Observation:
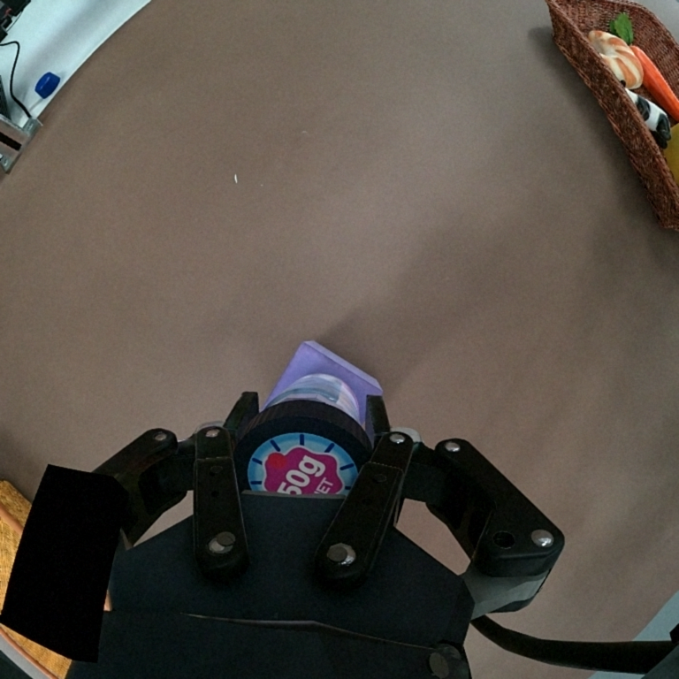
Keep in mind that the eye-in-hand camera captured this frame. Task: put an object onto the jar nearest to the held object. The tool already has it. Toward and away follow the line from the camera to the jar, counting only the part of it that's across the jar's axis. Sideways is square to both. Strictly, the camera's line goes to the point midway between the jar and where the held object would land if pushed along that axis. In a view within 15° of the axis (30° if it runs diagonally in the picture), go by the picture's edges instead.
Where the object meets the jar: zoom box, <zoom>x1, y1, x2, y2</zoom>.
<zoom>210, 360, 400, 550</zoom>
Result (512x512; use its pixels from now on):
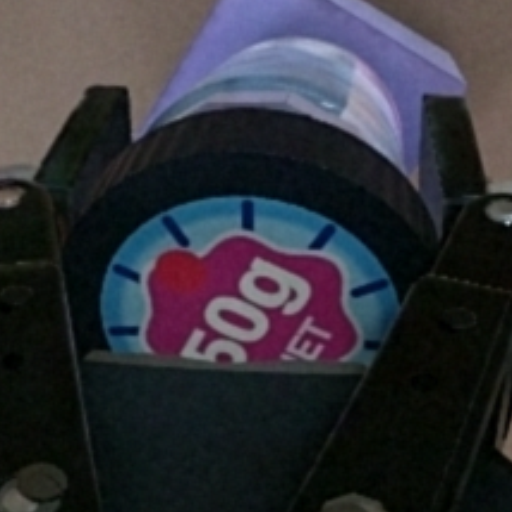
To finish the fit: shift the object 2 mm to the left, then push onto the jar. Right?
Not yet. Swing the object's back end 6° to the left and 11° nearer to the camera, pivoting on its leading end. Then make that move, and guide it straight on.
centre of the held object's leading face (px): (258, 271)
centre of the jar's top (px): (252, 242)
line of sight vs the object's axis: 34°
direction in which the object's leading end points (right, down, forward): [0.01, -0.23, 0.97]
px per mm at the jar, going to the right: 6.5
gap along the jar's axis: 11 mm
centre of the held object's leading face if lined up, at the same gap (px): (242, 266)
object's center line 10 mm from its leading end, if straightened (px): (248, 296)
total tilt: 13°
